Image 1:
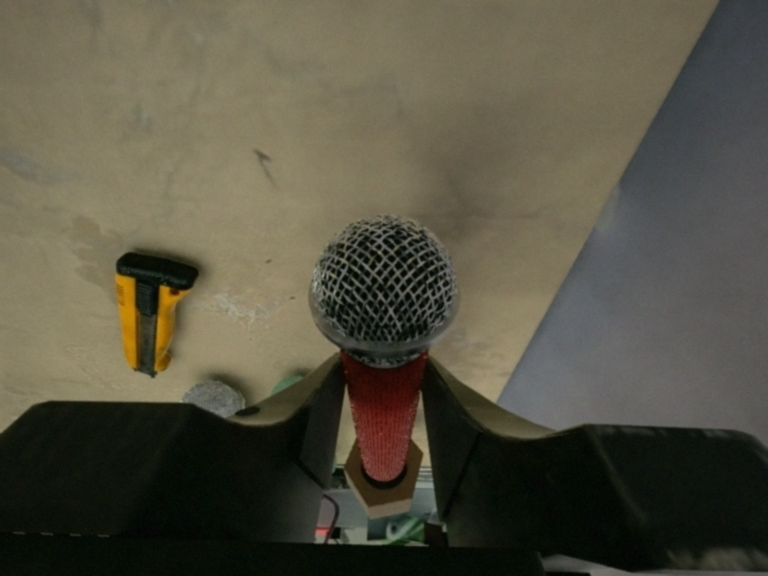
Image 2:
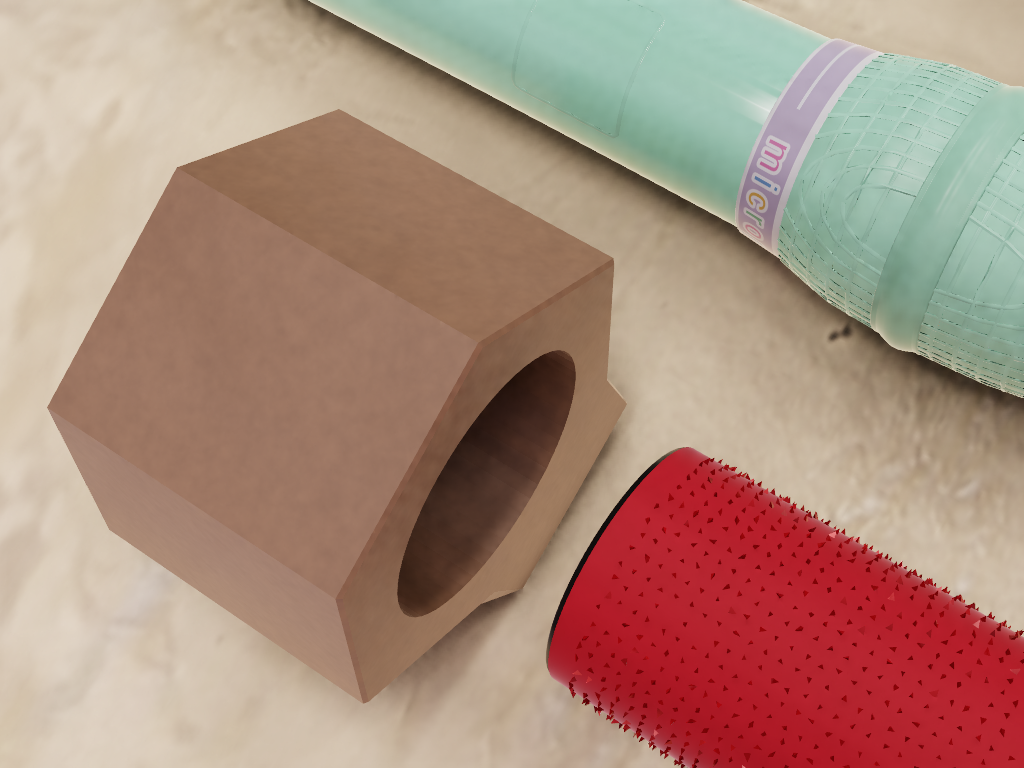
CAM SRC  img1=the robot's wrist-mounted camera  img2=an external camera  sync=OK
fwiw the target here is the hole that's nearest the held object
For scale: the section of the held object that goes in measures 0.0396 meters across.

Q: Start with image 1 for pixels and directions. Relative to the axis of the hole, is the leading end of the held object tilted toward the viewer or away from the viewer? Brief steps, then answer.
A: If it were straight, the held object would be seen about 17° from end-on
It's seen about 14° from end-on
Its back end leans 17 - 14 = 3° toward the viewer, so its leading end points away from the viewer
Answer: Away

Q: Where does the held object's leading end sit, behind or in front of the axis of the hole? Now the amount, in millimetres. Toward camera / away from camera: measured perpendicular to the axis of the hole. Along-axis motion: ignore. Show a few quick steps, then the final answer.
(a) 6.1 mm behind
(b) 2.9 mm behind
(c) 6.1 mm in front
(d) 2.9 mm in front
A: Image 1: leading end at (383, 455), hole at (384, 460)
Image 2: leading end at (620, 560), hole at (490, 485)
Let g be the gap along the axis, d the offset away from image 1's camera, and s the offset to the right in image 1
s ≈ -0.4 mm
In image 1 it looks 3.6 mm out along the axis: 0.28 g + 0.96 d = 3.6
In image 2 it looks 21.2 mm out along the axis: 0.96 g + 0.29 d - 0.01 s = 21.2
Solving: g = 23.0 mm, d = -2.9 mm
Answer: d

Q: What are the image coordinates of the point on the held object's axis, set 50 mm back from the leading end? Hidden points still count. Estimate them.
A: (383, 436)

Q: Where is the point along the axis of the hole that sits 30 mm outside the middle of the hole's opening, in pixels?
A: (384, 448)

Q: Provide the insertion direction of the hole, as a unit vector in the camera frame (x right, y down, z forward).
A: [0.00, 0.73, 0.68]

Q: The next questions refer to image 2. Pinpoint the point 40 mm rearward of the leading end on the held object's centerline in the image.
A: (871, 715)

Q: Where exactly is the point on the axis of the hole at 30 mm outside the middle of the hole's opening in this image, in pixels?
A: (663, 591)

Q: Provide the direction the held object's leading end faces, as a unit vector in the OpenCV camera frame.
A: [-0.81, -0.47, 0.36]

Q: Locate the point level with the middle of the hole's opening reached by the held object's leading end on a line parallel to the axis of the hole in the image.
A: (486, 479)

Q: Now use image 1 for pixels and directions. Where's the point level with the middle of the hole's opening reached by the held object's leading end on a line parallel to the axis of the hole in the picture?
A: (383, 464)

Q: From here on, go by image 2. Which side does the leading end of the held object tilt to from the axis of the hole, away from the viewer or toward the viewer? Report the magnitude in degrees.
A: Away, 3 deg

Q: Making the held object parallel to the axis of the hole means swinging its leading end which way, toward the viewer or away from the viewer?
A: Toward
